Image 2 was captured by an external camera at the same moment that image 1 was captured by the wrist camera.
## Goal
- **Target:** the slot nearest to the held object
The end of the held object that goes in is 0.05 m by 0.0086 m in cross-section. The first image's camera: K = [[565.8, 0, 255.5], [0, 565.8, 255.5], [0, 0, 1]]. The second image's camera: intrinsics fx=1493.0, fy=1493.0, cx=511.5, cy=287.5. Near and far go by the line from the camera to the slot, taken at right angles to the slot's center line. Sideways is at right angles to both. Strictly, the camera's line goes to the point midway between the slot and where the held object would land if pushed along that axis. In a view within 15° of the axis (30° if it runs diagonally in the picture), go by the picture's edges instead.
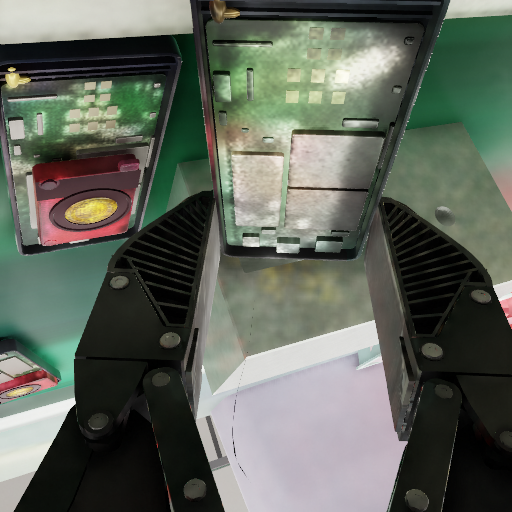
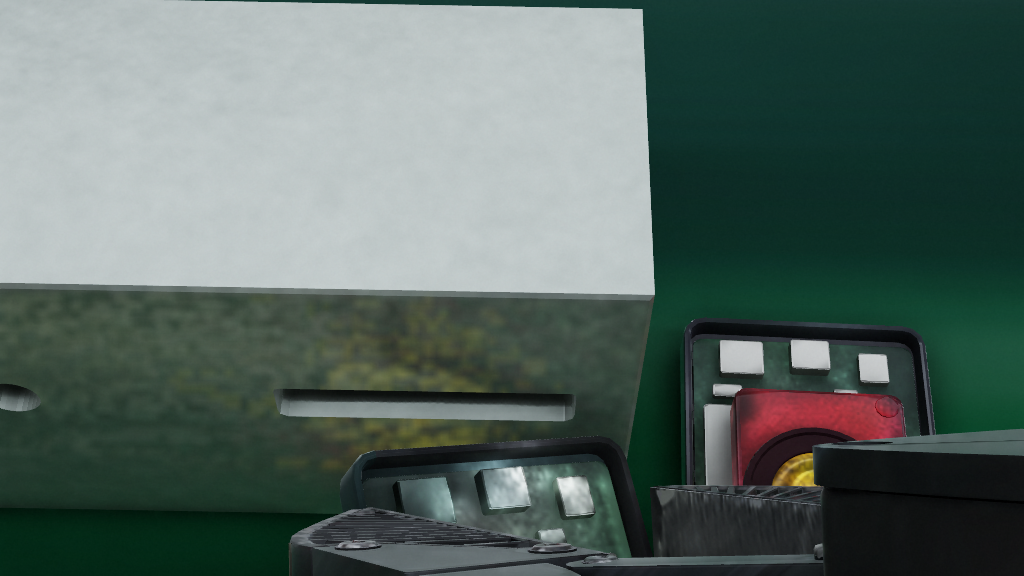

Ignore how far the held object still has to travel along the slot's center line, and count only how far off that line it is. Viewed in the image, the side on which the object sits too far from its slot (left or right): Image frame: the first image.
Left

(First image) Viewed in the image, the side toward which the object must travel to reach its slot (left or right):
Right

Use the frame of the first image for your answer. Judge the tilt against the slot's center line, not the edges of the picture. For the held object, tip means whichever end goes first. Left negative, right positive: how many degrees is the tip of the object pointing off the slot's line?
14°

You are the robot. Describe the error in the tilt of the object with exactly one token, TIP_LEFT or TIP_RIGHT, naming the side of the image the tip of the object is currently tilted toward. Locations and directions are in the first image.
TIP_RIGHT

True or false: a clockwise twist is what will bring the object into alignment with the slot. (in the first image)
False

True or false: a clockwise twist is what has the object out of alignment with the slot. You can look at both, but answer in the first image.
True

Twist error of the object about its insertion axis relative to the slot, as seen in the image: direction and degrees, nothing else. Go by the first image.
clockwise 22°

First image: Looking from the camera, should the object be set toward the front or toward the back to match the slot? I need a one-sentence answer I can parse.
It should be set toward the back.

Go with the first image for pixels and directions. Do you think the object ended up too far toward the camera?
Yes

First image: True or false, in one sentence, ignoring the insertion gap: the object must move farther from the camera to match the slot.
True, it must move farther from the camera.
